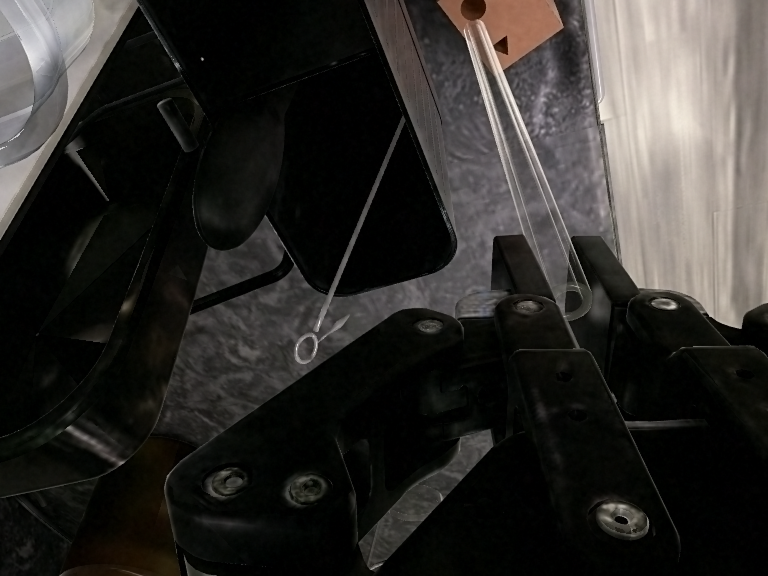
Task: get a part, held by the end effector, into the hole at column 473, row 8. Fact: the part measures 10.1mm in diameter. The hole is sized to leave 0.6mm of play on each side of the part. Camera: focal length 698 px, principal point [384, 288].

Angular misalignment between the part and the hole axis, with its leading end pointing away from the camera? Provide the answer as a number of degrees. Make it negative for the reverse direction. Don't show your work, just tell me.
7.0
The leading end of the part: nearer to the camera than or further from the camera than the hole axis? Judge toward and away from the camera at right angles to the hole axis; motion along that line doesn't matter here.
Further
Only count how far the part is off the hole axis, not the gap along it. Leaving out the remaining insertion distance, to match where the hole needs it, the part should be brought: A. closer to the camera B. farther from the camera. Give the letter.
A
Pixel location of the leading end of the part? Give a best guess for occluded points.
[474, 30]
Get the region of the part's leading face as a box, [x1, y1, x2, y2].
[463, 19, 486, 42]
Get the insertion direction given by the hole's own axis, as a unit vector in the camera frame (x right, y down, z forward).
[0.04, -0.68, 0.73]
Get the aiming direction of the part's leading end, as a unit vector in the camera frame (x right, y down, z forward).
[0.01, -0.58, 0.82]
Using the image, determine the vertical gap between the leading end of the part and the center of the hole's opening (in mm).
0.8
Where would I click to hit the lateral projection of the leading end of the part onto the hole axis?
[473, 8]
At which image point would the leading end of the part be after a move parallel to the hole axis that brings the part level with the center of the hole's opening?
[474, 30]
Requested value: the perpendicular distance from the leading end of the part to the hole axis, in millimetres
10.0
